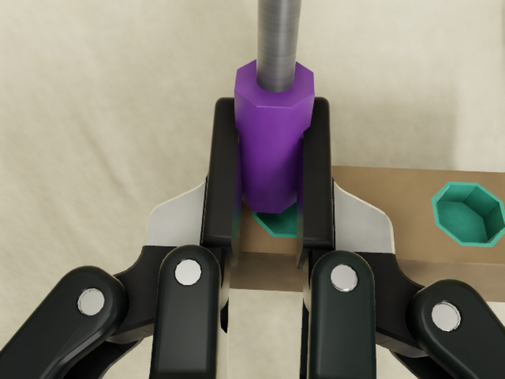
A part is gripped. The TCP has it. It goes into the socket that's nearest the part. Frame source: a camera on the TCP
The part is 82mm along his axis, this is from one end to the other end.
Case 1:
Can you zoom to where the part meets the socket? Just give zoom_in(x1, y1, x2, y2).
zoom_in(140, 0, 450, 310)
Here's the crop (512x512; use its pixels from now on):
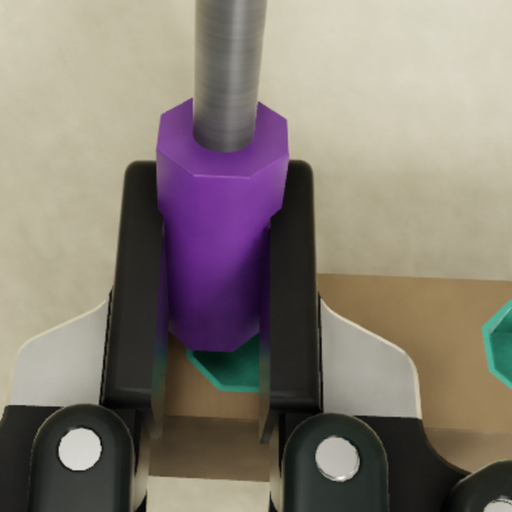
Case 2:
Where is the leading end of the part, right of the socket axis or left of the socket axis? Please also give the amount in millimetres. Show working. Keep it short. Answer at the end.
Leading end at [212, 311], socket at [245, 338]
Gap along the axis ≈ 4.0 mm
Pushed straight in, it lands at [212, 322]
Its miss has a component of 34.4 px left
Scale that way ≈ 5.72 px/mm
Offset = 34.4 / 5.72 = 6.0 mm
Answer: Left, 6.0 mm
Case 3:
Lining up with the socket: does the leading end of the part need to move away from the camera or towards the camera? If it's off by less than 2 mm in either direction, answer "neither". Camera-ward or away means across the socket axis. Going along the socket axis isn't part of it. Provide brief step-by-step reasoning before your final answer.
Leading end at [212, 311], socket at [245, 338]
Gap along the axis ≈ 4.0 mm
Pushed straight in, it lands at [212, 322]
Its miss has a component of 12.7 px away from the camera
Scale that way ≈ 5.04 px/mm
Offset = 12.7 / 5.04 = 2.5 mm
Answer: Towards
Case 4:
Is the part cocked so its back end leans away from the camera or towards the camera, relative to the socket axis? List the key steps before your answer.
If it were straight, the part would be seen about 30° from end-on
It's seen about 38° from end-on
Its back end leans 38 - 30 = 8° away from the camera, so its leading end points towards the camera
Answer: Away
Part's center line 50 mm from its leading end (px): [228, 47]
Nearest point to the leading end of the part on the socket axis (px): [246, 327]
